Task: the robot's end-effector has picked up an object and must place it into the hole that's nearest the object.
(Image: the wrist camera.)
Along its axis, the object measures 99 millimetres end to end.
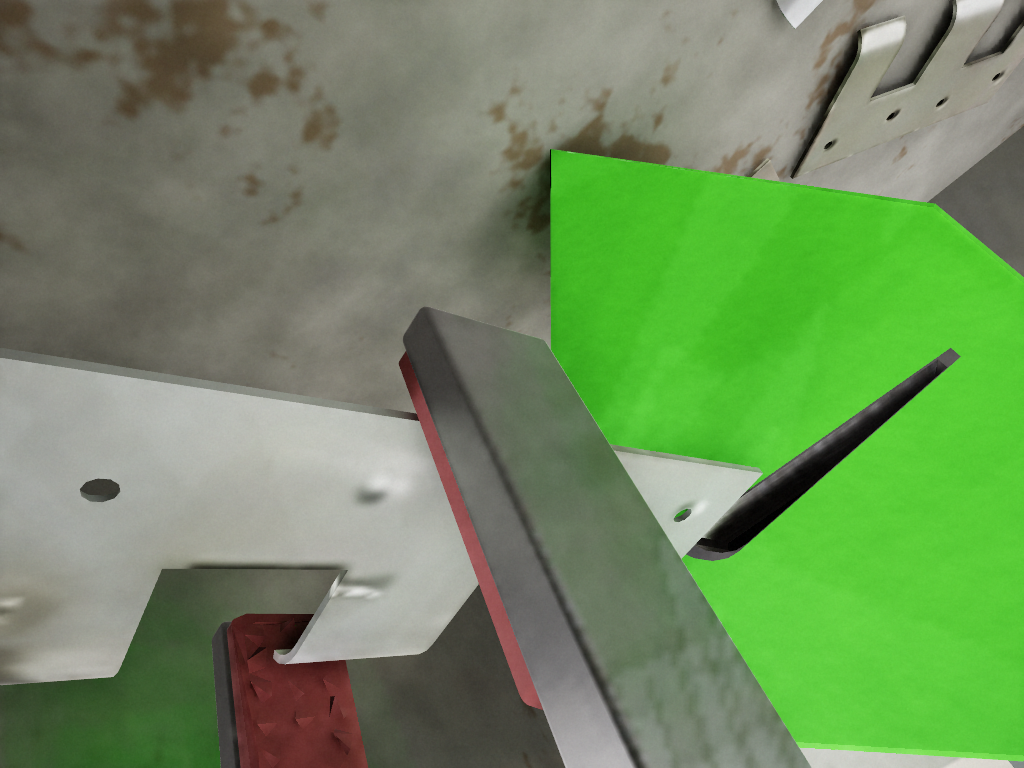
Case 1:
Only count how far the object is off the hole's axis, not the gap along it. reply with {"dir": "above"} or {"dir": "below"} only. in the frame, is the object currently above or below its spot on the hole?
{"dir": "below"}
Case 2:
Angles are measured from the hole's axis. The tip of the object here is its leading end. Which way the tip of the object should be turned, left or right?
It should be turned to the left.
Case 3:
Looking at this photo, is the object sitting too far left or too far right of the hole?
It's sitting too far left.
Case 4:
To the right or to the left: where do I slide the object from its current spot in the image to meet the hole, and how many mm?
To the right, 26 mm
